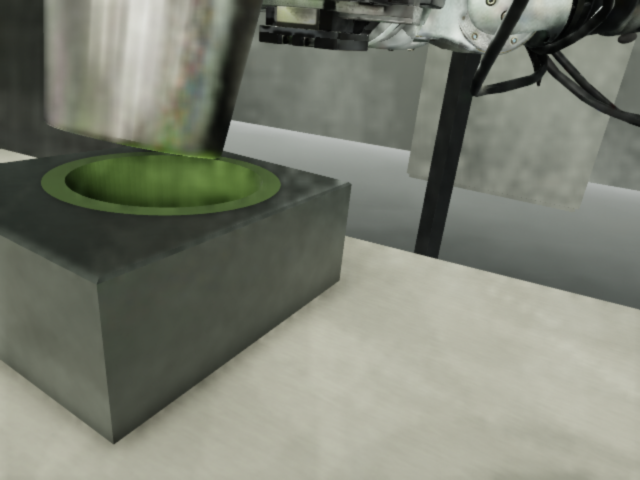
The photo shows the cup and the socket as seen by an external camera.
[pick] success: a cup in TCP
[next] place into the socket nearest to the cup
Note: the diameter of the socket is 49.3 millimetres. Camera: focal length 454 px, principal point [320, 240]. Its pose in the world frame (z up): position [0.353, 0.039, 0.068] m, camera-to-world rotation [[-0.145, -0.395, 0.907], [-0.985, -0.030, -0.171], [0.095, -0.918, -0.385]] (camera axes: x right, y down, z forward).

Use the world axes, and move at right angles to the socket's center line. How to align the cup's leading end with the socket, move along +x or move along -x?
-x

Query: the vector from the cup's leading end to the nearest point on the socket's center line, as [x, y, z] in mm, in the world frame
[-7.2, -9.0, 0.0]

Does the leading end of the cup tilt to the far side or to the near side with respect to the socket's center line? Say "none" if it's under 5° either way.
near side

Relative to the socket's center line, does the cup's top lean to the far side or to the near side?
far side

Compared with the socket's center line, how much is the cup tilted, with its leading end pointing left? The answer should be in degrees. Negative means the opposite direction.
10

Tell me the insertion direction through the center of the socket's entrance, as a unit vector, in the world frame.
[0.00, 0.00, -1.00]

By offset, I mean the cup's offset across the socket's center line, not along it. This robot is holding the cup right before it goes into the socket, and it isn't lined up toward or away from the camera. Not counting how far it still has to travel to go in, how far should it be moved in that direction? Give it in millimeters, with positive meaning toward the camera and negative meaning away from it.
+8.7 mm

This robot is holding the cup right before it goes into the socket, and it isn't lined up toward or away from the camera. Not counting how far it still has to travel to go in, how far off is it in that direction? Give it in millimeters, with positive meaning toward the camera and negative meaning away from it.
-8.7 mm

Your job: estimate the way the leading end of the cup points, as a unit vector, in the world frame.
[-0.17, 0.15, -0.97]
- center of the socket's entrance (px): [169, 176]
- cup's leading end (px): [138, 141]
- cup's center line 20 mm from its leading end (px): [149, 65]
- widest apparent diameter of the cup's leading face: 181 px
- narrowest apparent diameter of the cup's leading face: 11 px
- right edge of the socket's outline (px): [260, 177]
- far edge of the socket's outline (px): [166, 155]
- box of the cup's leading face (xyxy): [43, 122, 221, 159]
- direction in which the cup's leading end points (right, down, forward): [-0.22, 0.96, 0.19]
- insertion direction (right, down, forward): [-0.09, 0.92, 0.38]
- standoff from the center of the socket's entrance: 7.4 mm
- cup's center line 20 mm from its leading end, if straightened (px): [134, 63]
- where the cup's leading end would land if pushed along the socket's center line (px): [140, 168]
